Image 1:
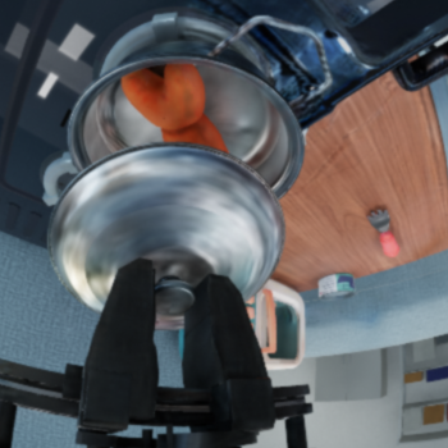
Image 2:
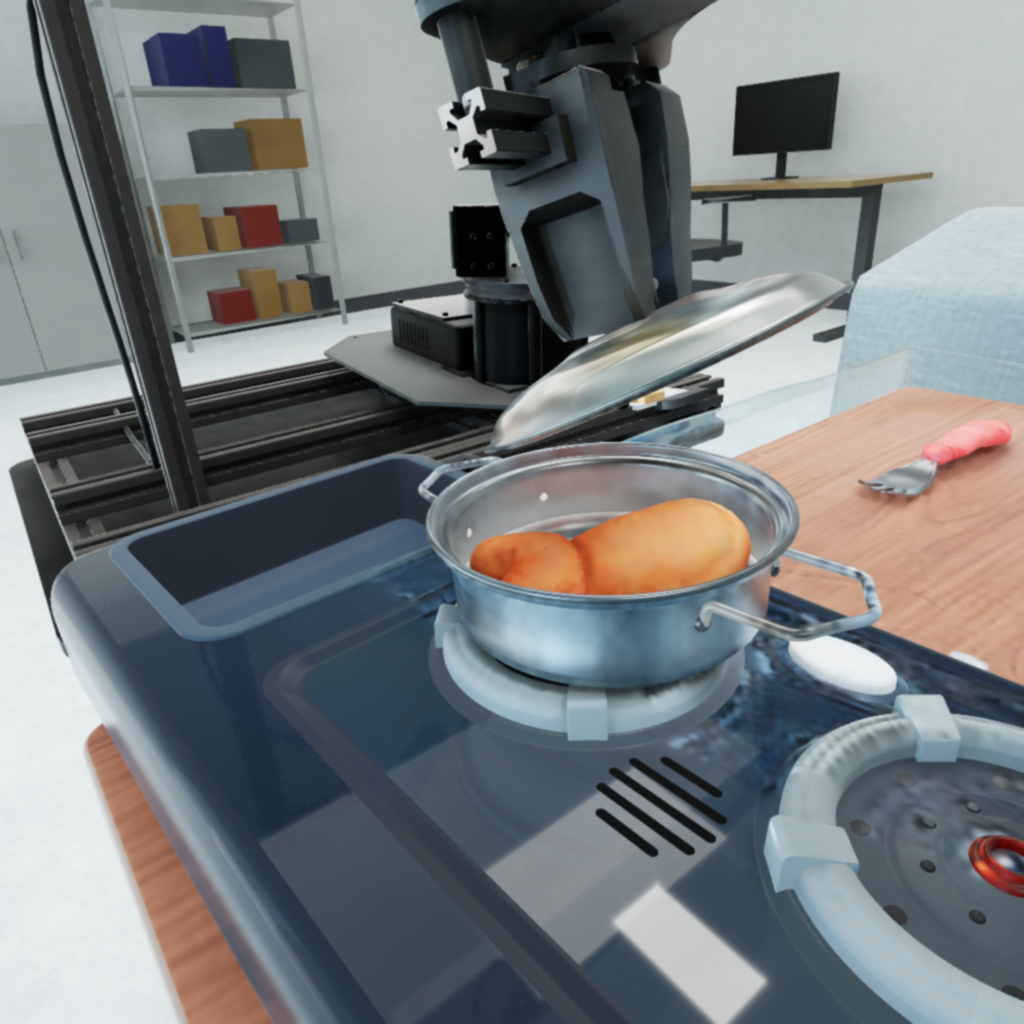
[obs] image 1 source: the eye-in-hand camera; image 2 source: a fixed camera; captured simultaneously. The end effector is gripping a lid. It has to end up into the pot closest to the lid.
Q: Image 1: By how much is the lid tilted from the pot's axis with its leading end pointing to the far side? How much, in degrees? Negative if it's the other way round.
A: 25.3

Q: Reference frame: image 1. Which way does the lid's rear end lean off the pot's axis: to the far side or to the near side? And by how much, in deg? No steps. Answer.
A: Near side, 25.3°

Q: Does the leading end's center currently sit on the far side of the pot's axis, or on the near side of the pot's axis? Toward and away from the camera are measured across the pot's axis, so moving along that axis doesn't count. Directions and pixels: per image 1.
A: Far side

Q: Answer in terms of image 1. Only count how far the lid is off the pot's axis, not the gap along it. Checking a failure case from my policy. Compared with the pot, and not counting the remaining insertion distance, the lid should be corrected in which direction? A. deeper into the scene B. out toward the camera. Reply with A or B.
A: B

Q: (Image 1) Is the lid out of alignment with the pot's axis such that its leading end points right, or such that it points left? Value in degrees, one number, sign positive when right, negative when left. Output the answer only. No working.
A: -8.0

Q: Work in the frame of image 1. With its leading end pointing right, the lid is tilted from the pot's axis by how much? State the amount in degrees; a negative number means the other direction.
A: -8.0
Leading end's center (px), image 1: (168, 256)
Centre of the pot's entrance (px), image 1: (183, 163)
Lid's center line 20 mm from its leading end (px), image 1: (171, 295)
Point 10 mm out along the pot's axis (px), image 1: (181, 182)
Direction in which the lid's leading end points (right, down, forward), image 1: [-0.05, -0.60, 0.80]
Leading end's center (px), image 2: (658, 377)
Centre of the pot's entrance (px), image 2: (606, 504)
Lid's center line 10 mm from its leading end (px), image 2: (643, 340)
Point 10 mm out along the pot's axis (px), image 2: (605, 471)
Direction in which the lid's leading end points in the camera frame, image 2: [0.42, 0.90, 0.14]
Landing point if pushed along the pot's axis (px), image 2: (655, 510)
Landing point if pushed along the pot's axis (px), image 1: (177, 183)

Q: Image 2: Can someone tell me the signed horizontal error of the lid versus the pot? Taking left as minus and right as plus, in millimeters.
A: +13.4 mm

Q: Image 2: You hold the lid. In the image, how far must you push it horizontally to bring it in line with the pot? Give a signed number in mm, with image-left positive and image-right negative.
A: +13.4 mm
